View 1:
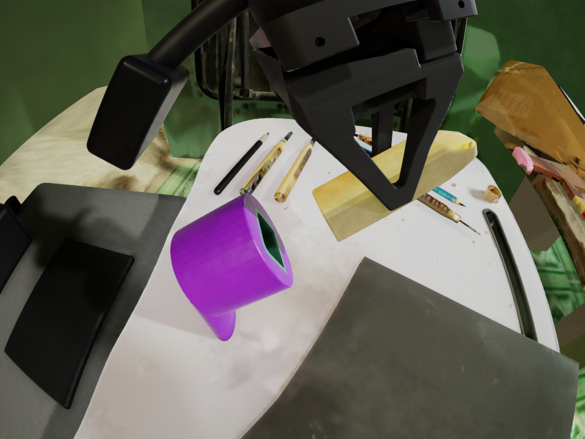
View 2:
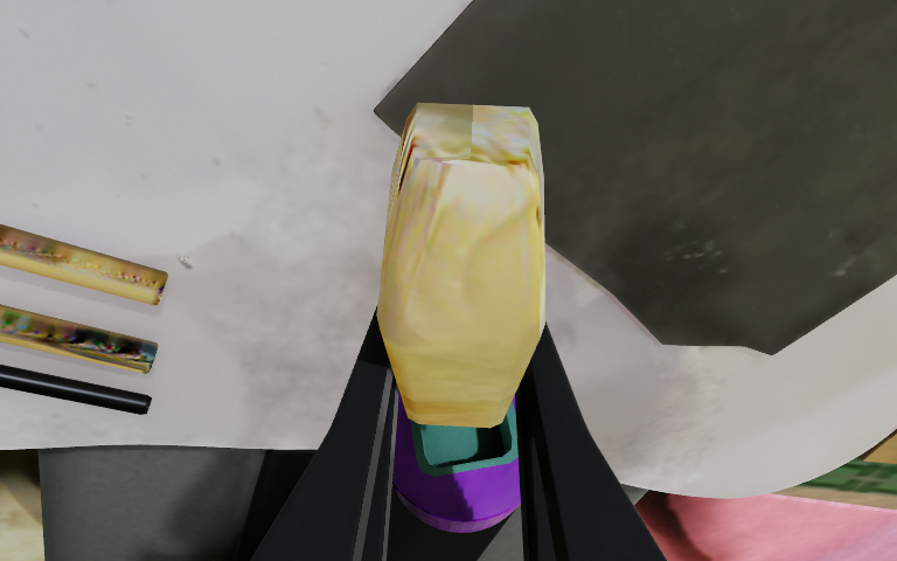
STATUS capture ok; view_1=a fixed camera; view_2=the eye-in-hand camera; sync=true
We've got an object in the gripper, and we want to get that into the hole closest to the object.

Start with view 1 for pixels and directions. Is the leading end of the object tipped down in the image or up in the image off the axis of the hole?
Down
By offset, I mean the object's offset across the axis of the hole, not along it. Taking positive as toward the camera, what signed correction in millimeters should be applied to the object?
+4.6 mm
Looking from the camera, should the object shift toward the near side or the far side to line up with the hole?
Near side
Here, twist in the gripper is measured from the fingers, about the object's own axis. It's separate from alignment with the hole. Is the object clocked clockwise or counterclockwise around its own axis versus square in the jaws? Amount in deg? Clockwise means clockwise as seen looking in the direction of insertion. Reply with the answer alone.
2° clockwise
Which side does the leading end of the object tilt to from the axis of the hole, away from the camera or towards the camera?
Away
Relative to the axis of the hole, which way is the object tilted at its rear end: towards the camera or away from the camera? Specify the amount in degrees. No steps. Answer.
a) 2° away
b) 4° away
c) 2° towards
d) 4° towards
c
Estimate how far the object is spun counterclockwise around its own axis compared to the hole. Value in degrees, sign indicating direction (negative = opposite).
-13
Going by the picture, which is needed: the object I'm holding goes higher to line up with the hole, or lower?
higher
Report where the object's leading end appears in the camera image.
(323, 214)
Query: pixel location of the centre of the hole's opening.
(270, 238)
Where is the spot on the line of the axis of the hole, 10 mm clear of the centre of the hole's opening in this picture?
(286, 231)
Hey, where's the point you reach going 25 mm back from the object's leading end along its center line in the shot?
(363, 192)
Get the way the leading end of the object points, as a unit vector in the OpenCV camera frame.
[-0.87, 0.47, 0.15]
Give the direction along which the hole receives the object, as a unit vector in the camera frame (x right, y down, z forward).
[-0.89, 0.44, 0.12]
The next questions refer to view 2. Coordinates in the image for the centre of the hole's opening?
(464, 425)
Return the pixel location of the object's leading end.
(456, 386)
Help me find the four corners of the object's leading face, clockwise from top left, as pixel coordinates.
(410, 345), (506, 349), (505, 429), (404, 424)
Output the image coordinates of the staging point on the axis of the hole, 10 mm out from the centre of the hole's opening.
(465, 418)
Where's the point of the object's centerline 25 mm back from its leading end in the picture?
(457, 360)
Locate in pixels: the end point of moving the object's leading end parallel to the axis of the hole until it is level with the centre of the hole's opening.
(454, 414)
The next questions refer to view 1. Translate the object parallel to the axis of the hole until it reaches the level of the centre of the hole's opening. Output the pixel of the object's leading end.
(272, 239)
